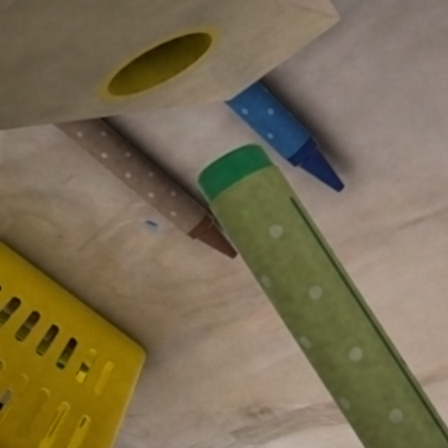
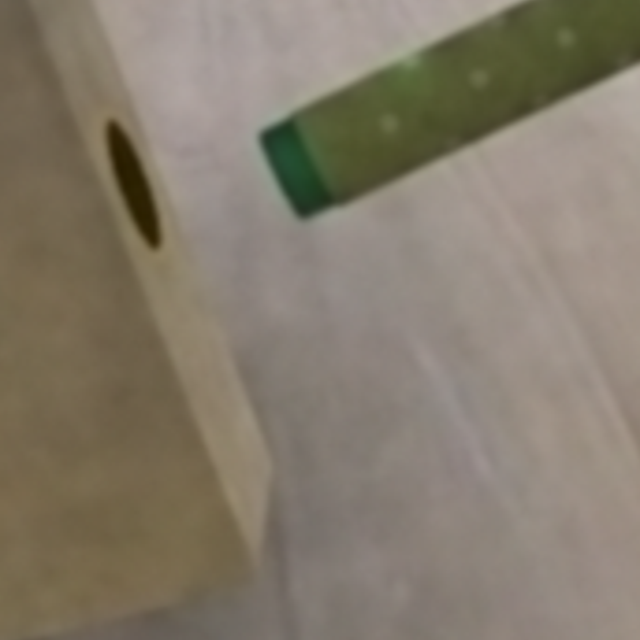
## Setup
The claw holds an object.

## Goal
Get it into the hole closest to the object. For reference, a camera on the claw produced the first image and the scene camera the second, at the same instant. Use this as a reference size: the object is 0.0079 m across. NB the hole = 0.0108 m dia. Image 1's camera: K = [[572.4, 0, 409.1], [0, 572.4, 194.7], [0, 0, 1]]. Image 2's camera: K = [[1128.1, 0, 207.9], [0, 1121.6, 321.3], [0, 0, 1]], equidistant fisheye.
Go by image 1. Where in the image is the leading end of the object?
(228,162)
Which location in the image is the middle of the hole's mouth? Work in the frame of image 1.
(161,65)
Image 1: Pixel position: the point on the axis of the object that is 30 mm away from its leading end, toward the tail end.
(387,408)
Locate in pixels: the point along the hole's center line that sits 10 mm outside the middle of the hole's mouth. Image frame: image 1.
(222,153)
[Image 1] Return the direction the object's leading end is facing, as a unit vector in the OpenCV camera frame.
[-0.55, -0.84, 0.02]
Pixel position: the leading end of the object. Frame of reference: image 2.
(279,178)
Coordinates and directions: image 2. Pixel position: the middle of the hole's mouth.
(134,184)
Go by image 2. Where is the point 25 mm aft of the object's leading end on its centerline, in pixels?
(580,32)
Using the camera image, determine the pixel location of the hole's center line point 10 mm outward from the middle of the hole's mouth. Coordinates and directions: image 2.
(257,140)
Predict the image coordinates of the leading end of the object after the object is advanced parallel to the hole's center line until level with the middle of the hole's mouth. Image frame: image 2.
(145,224)
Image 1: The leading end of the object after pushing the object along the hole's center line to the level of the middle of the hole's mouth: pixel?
(168,73)
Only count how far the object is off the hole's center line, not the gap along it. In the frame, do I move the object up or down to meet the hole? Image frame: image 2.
up
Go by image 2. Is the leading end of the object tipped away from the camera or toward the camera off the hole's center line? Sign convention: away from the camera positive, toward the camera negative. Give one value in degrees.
-1
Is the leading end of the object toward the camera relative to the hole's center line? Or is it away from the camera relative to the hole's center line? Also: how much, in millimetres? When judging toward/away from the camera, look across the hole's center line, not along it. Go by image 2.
toward, 1.1 mm
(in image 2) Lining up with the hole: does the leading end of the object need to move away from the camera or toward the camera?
away
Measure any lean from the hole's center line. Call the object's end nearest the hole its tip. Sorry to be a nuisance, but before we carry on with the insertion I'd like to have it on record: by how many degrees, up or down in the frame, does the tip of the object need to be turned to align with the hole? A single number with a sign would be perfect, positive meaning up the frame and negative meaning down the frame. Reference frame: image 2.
+7°
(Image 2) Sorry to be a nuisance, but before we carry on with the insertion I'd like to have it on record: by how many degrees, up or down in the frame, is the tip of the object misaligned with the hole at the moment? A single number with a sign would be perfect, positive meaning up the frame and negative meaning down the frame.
-7°
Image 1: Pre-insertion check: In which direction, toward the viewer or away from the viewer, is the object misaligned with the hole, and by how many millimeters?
Away from the viewer, 3.4 mm
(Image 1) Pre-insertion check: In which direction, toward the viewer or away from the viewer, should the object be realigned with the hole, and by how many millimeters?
Toward the viewer, 3.4 mm
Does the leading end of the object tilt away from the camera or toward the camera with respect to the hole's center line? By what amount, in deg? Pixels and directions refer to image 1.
away, 7°
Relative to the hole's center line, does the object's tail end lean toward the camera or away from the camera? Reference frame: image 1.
toward
